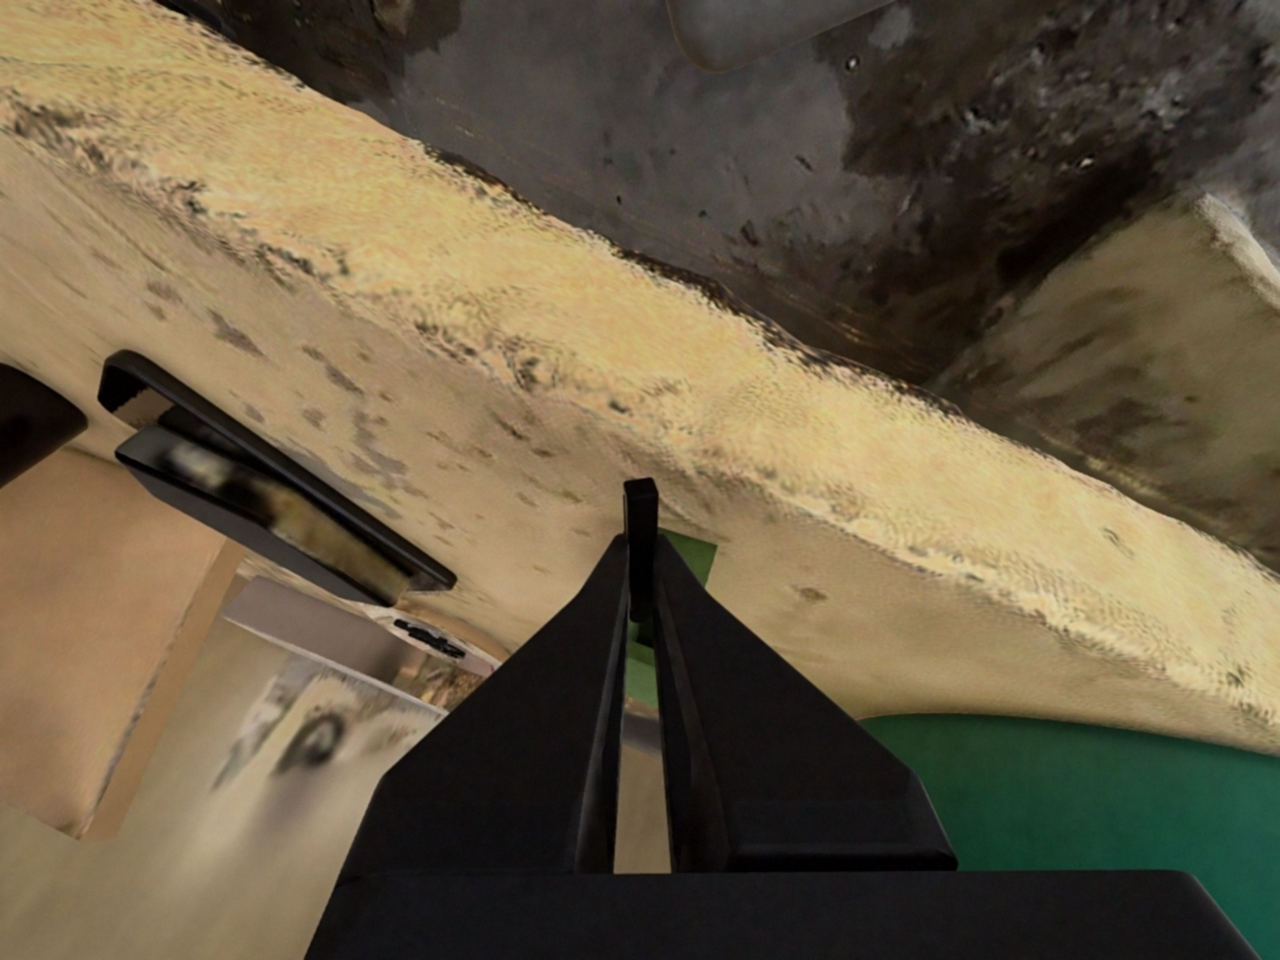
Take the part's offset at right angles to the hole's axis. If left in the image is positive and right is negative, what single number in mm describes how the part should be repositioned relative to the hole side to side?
-3 mm
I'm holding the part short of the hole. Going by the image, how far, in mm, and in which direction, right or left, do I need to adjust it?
3 mm, right
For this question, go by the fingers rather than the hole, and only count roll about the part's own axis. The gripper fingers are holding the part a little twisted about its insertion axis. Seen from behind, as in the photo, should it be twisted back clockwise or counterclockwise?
Clockwise
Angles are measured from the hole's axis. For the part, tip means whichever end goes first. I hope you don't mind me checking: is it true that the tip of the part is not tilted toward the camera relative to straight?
No
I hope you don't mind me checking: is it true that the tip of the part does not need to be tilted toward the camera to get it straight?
Yes
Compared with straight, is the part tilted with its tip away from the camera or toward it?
It's tilted with its tip toward the camera.
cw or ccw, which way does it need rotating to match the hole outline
cw
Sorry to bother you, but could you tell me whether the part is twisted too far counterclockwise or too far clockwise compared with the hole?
Counterclockwise
